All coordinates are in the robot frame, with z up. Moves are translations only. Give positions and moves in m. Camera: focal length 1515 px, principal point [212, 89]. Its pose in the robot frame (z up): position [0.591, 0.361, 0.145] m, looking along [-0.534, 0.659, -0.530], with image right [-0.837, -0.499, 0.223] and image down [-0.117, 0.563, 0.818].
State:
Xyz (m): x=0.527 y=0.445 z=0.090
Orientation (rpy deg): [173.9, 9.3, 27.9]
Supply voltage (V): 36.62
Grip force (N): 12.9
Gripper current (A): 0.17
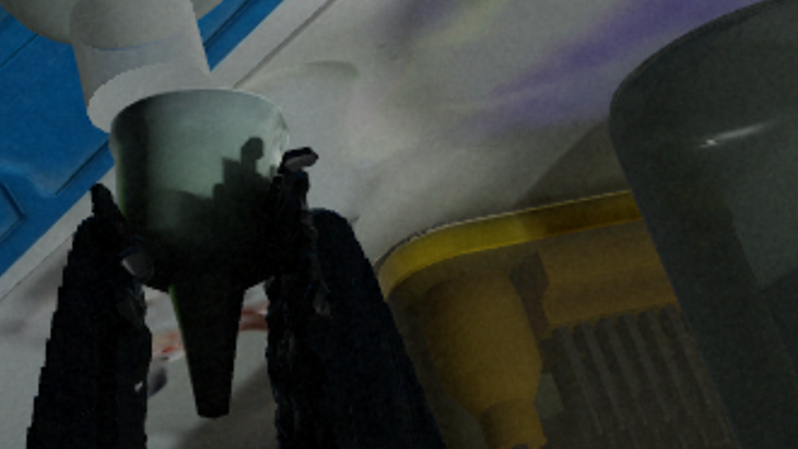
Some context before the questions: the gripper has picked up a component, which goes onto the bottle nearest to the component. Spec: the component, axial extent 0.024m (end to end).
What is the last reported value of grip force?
12.9 N
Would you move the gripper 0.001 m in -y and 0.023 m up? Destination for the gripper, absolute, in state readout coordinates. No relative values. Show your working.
Now at x=0.527 y=0.445 z=0.090
Move by x=0.000 y=-0.001 z=0.023
x: 0.527 + 0.000 = 0.527
y: 0.445 - 0.001 = 0.444
z: 0.090 + 0.023 = 0.113
=> x=0.527 y=0.444 z=0.113
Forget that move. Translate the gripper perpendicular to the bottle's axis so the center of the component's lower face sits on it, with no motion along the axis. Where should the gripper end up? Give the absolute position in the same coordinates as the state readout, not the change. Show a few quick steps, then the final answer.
Now at x=0.527 y=0.445 z=0.090
Move by x=0.002 y=0.002 z=0.000
x: 0.527 + 0.002 = 0.529
y: 0.445 + 0.002 = 0.447
z: 0.090 + 0.000 = 0.090
=> x=0.529 y=0.447 z=0.090
